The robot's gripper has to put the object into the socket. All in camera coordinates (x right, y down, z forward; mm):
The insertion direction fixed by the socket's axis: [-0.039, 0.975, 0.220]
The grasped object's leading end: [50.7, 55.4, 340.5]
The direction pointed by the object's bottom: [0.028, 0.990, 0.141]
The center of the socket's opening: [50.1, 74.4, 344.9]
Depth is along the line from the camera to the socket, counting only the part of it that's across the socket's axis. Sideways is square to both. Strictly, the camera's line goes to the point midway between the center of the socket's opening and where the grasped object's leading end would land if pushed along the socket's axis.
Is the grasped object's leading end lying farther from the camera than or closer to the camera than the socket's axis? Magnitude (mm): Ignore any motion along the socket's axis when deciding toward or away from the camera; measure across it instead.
Closer, 0.2 mm

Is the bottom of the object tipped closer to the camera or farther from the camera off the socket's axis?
Closer

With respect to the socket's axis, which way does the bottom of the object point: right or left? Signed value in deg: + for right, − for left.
5
